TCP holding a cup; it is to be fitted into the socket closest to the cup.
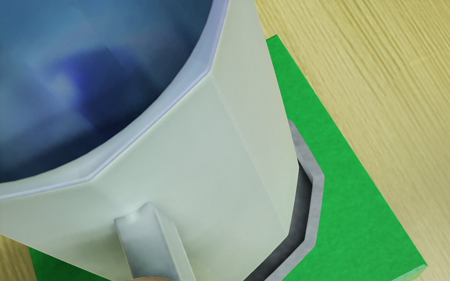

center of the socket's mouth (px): (213, 195)
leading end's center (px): (190, 188)
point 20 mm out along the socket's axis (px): (202, 179)
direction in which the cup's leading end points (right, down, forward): [0.24, 0.43, 0.87]
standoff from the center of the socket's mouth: 33.4 mm
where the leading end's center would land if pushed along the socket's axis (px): (210, 213)
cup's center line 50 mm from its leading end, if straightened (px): (146, 132)
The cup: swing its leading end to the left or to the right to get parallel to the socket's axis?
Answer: left
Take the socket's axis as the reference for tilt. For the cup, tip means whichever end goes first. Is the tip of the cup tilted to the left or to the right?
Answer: The tip is tilted to the right.
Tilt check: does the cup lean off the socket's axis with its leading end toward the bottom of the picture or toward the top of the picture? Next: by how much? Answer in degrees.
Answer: down, 2 degrees
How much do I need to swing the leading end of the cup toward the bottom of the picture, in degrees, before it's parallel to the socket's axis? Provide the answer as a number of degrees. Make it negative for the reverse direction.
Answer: -2
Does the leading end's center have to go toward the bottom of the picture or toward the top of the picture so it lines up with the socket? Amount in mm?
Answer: up, 8.2 mm
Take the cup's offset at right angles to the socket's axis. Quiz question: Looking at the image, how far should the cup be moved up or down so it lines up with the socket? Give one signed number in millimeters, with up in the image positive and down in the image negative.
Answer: +8.2 mm
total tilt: 3 degrees
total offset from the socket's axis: 8.2 mm
